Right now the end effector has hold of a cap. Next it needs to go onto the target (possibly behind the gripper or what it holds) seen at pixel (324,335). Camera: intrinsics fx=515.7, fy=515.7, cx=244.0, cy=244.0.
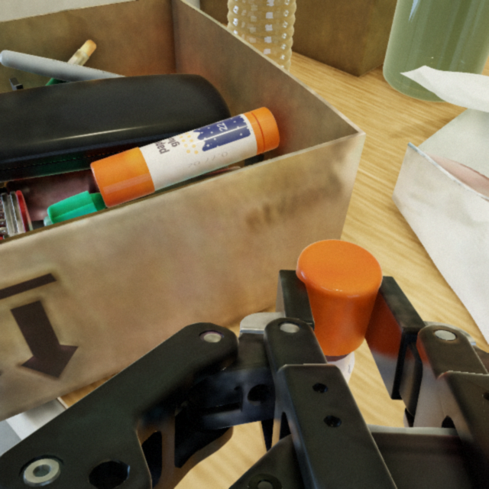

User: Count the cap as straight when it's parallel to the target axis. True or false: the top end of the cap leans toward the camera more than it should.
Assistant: False
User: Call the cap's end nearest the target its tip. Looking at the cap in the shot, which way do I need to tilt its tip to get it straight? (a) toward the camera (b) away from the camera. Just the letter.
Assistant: b
